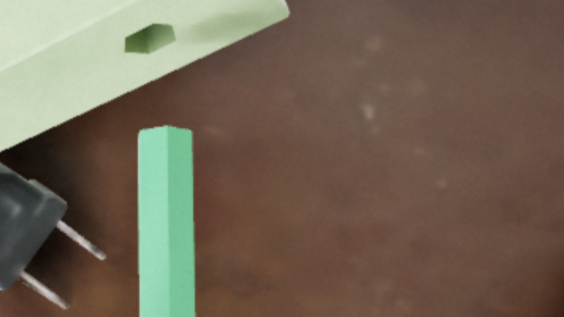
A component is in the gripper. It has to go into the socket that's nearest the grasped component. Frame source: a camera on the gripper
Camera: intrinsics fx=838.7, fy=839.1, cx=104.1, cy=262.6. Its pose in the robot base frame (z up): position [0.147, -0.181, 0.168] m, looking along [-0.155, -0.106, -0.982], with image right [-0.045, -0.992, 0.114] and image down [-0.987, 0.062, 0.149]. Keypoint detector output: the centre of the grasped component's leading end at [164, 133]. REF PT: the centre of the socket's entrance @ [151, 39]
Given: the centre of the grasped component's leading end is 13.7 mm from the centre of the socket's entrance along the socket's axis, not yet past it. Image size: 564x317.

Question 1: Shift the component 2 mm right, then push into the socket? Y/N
No. Tilt the component's tail end 15.0° right and 2.4° to the near side, pivoting on its leading end. Then make that move, and guide it straight in.

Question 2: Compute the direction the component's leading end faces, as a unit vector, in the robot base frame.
[0.96, -0.07, -0.28]

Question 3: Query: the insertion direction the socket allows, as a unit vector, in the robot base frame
[0.91, 0.17, -0.38]

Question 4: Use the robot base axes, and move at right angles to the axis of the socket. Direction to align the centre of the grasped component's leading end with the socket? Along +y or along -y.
-y

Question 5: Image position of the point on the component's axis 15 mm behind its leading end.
[165, 244]

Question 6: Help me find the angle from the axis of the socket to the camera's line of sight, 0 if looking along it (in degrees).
64.3°

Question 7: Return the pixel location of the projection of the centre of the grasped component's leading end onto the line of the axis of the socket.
[178, 129]

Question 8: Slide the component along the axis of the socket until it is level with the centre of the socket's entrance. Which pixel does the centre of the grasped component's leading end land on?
[137, 43]

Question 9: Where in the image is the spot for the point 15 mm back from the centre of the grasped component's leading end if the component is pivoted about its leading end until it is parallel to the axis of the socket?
[195, 239]
